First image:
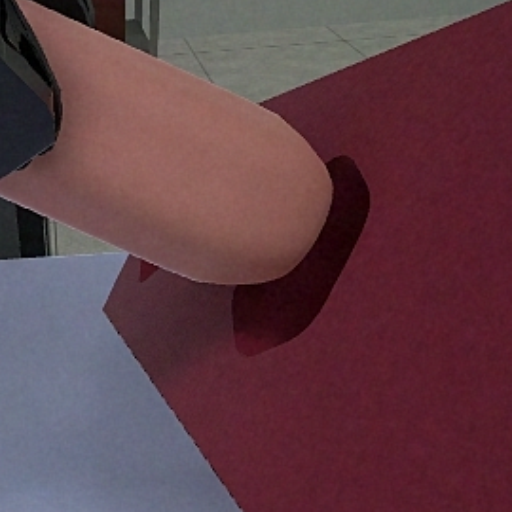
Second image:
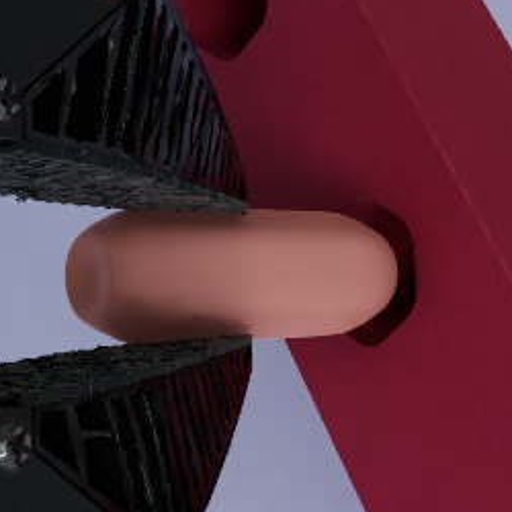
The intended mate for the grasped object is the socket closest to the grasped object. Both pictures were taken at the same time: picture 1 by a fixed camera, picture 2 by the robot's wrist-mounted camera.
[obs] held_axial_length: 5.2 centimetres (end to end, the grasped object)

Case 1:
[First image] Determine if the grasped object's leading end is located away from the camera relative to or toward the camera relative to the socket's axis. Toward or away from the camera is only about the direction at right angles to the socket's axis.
toward
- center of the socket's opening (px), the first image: x=290, y=256
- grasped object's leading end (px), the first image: x=297, y=227
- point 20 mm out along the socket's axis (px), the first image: x=139, y=185
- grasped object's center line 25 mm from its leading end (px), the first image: x=99, y=138
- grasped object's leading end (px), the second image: x=372, y=272
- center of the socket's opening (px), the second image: x=365, y=272
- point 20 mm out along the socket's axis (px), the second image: x=273, y=272
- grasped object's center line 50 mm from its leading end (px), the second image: x=103, y=277
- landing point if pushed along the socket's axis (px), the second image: x=380, y=272
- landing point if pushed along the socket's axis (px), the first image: x=311, y=233

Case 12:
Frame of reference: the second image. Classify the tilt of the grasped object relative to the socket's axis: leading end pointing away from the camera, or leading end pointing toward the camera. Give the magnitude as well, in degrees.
toward, 1°

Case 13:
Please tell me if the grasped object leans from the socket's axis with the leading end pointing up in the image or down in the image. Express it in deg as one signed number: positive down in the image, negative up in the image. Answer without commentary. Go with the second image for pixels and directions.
-1
